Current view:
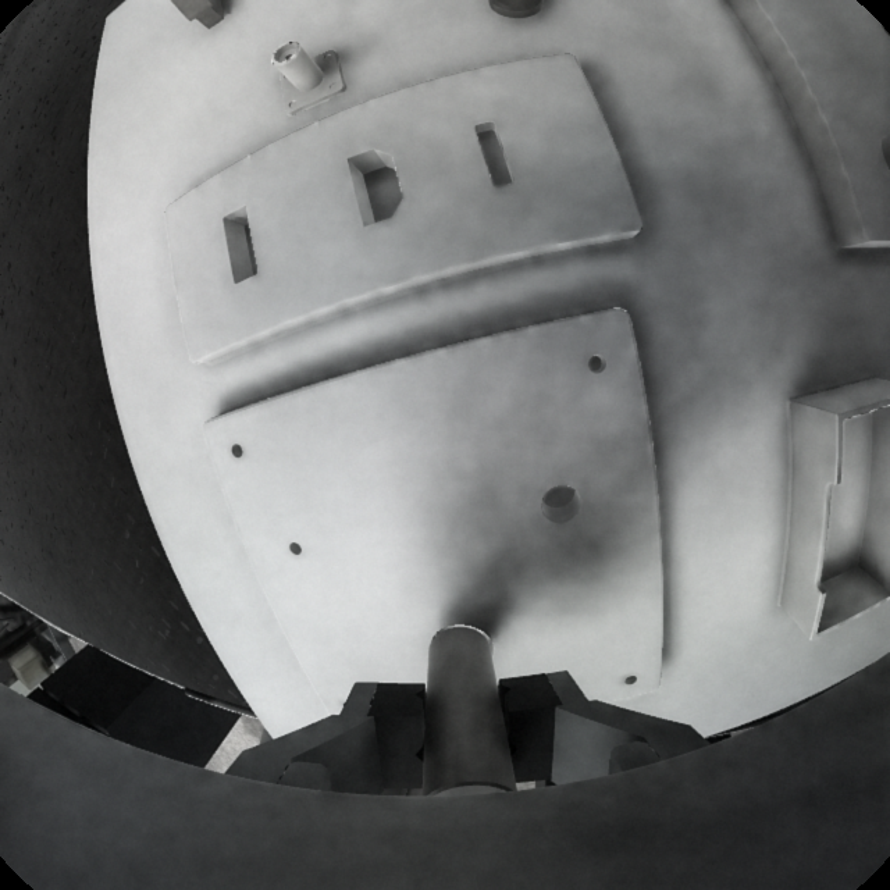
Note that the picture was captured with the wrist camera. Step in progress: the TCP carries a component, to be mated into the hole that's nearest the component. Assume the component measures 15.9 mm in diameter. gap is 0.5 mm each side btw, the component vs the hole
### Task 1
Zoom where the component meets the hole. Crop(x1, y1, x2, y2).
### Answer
crop(310, 540, 630, 860)
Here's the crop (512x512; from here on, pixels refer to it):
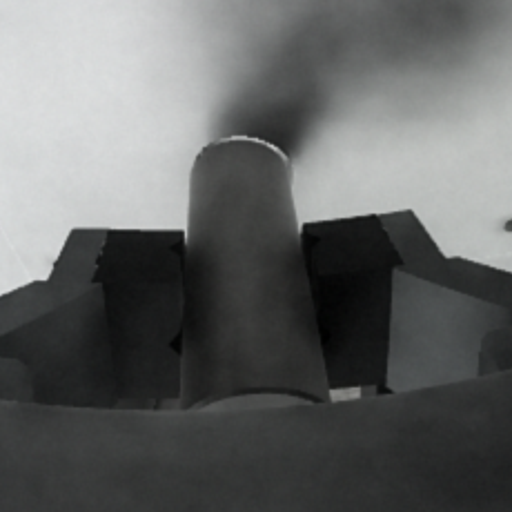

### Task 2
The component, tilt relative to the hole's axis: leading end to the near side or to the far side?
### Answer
far side

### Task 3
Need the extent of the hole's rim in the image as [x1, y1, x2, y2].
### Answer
[194, 137, 293, 210]

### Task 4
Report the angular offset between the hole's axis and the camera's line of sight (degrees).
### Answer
42

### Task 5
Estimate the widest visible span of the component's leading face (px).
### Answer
99

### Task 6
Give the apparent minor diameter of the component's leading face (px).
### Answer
77

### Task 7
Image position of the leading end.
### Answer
(239,178)

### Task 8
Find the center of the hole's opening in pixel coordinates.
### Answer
(243,175)

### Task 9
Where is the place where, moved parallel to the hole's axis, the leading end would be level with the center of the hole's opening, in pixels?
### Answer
(243,157)

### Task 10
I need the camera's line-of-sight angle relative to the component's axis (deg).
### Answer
35

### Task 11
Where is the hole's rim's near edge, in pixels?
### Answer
(250,137)

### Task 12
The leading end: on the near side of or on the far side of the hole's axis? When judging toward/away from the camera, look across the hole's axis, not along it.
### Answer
near side

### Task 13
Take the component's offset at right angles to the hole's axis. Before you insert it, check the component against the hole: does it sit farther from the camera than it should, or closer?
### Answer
Closer
